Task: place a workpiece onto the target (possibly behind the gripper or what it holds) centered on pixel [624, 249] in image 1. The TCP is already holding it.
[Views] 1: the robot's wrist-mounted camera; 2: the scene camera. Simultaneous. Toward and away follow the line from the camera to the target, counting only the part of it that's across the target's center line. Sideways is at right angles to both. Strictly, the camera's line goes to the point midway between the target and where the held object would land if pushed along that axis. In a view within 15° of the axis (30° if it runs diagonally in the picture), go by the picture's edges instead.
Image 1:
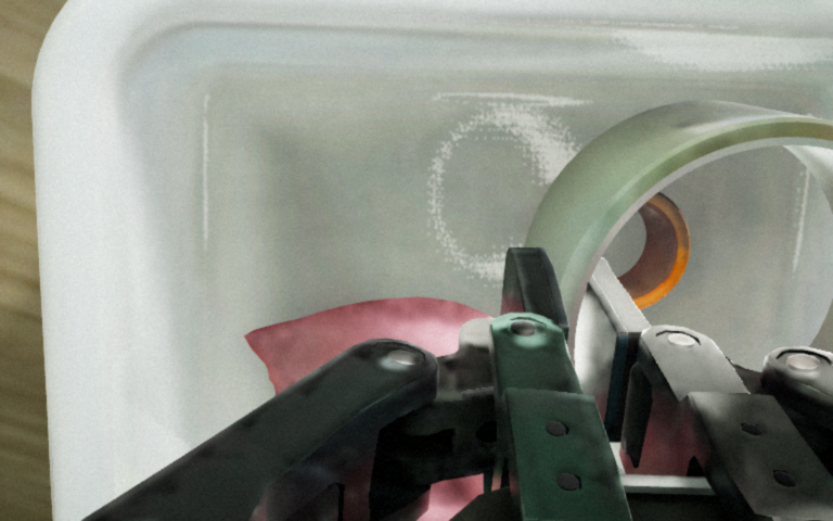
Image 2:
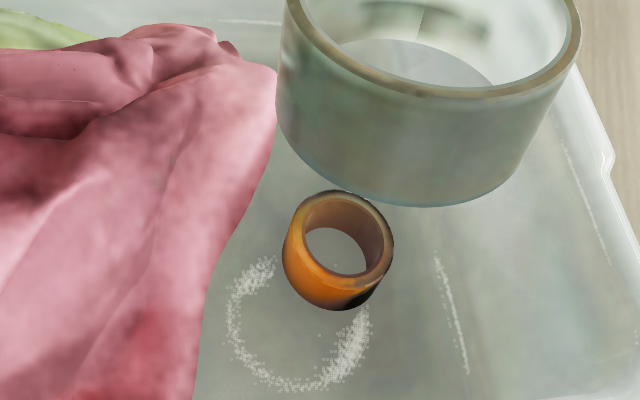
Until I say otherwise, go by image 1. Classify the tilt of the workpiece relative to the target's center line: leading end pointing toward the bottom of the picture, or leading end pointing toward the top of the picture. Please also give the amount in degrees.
Up, 7°

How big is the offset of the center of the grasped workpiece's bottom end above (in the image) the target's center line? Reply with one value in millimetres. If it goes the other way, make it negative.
0.5

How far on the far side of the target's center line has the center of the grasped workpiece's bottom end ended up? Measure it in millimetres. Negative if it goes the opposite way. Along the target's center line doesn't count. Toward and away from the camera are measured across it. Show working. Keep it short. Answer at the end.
Image 1: leading end at [688, 277], target at [624, 249]
Image 2: leading end at [402, 110], target at [344, 236]
Let g be the gap along the axis, d the offset away from image 1's camera, and s the offset downward in image 1
s ≈ -0.5 mm
In image 1 it looks 16.9 mm out along the axis: 0.4 g + 0.92 d = 16.9
In image 2 it looks 47.5 mm out along the axis: 0.53 g - 0.83 d - 0.14 s = 47.5
Solving: g = 70.4 mm, d = -12.2 mm
So: -12.2

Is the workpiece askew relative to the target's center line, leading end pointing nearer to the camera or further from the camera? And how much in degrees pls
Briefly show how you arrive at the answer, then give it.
If it were straight, the workpiece would be seen about 28° from end-on
It's seen about 25° from end-on
Its back end leans 28 - 25 = 3° nearer to the camera, so its leading end points further from the camera
So: Further, 3°
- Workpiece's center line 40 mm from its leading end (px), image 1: [754, 333]
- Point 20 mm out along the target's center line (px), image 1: [648, 260]
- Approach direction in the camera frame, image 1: [-0.12, -0.19, 0.97]
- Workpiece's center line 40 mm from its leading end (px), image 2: [430, 13]
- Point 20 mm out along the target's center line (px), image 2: [356, 212]
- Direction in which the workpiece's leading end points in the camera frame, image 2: [-0.11, 0.61, 0.79]
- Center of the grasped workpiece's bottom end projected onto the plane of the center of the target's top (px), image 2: [351, 213]
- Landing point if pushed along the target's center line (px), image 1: [594, 233]
